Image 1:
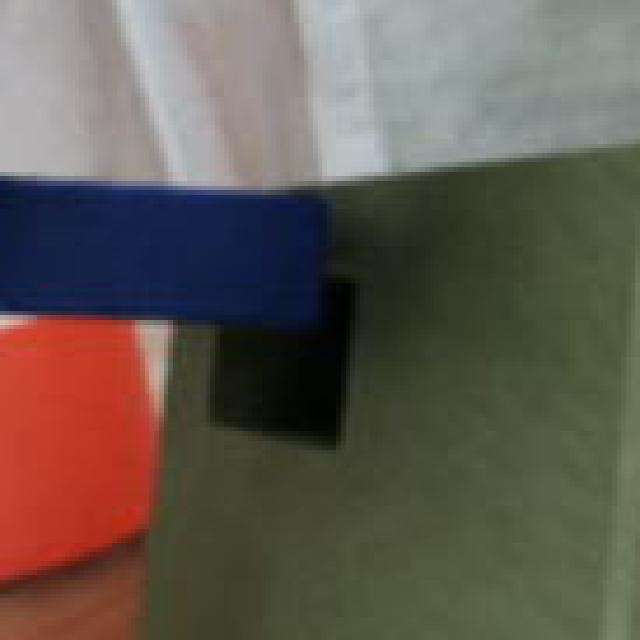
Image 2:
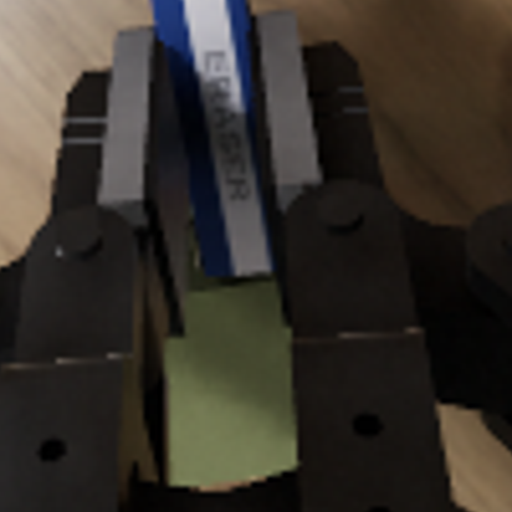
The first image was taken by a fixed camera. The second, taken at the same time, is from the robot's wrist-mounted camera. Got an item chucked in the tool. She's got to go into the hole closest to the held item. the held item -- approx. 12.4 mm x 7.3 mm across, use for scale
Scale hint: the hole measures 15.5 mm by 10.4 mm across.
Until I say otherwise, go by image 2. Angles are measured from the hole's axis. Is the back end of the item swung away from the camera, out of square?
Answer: Yes
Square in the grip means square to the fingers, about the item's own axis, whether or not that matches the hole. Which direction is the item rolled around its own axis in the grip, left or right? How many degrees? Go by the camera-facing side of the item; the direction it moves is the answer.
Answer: Left, 1 degree
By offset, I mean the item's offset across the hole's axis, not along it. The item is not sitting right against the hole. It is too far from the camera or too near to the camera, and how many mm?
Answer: Too near to the camera, by 5 mm.
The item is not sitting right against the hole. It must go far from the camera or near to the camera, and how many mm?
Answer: Far from the camera, by 5 mm.
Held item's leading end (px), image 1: (273, 255)
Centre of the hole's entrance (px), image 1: (276, 347)
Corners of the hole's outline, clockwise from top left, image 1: (225, 261), (360, 257), (338, 454), (206, 421)
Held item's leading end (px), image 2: (246, 257)
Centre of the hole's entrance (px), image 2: (242, 234)
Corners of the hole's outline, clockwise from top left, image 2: (189, 216), (287, 201), (298, 252), (195, 268)
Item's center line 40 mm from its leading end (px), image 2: (207, 41)
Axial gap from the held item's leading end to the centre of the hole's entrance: 1 mm
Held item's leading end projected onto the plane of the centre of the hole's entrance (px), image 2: (246, 261)
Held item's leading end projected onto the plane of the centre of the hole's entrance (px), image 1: (286, 257)
